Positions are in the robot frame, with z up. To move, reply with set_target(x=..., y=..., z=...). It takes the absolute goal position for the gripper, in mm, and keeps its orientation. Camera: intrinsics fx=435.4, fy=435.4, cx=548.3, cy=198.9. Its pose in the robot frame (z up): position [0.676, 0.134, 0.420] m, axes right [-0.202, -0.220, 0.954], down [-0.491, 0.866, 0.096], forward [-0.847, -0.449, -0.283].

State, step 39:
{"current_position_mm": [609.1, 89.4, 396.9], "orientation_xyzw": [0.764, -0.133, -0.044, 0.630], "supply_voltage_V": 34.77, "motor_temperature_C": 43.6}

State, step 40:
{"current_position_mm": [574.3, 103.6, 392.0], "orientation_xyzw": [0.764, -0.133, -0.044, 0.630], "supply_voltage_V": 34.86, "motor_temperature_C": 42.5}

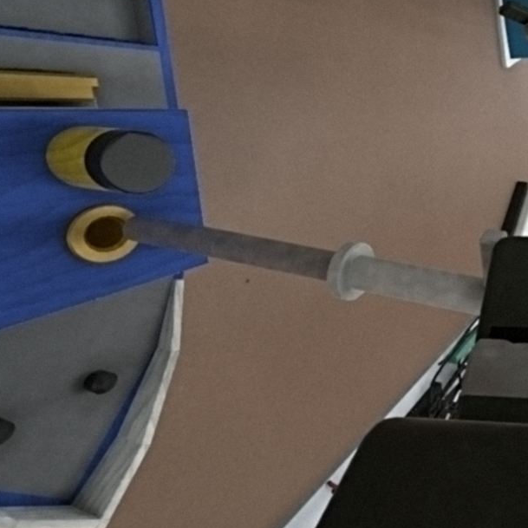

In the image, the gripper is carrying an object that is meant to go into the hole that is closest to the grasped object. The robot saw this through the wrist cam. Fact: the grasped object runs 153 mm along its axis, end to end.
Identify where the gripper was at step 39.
[609.1, 89.4, 396.9]
